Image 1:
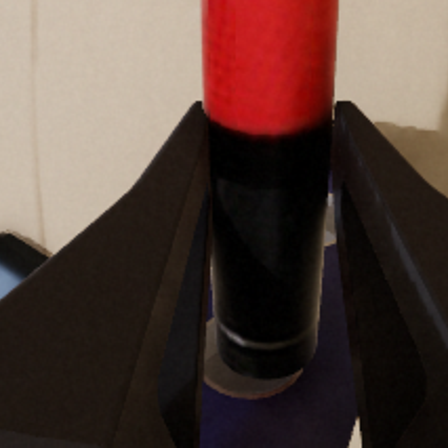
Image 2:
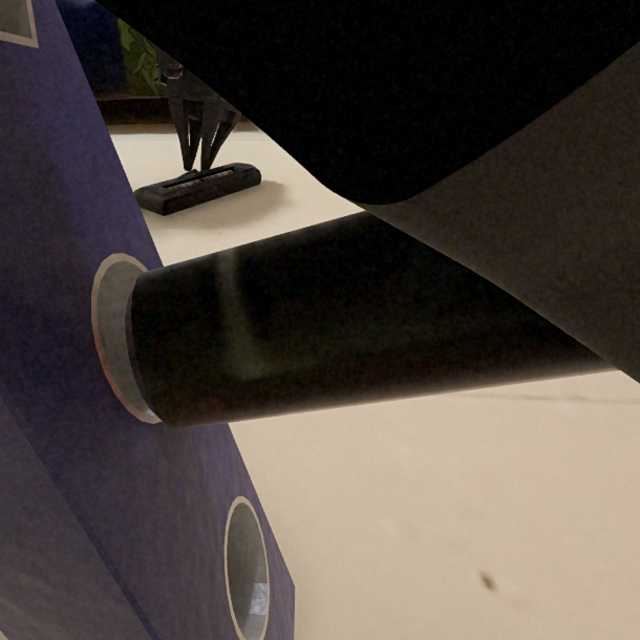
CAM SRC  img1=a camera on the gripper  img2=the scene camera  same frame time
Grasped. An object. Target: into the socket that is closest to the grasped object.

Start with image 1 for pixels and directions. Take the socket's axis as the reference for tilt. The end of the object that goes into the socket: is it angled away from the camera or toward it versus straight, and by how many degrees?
Toward the camera, 5°
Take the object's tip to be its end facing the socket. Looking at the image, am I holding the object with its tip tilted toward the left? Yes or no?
No
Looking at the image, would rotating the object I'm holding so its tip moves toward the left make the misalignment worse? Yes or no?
No
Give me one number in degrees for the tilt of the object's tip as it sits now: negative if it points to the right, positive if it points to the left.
-4°
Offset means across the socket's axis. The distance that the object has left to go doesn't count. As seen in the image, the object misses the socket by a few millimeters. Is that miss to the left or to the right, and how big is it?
To the right, 4 mm
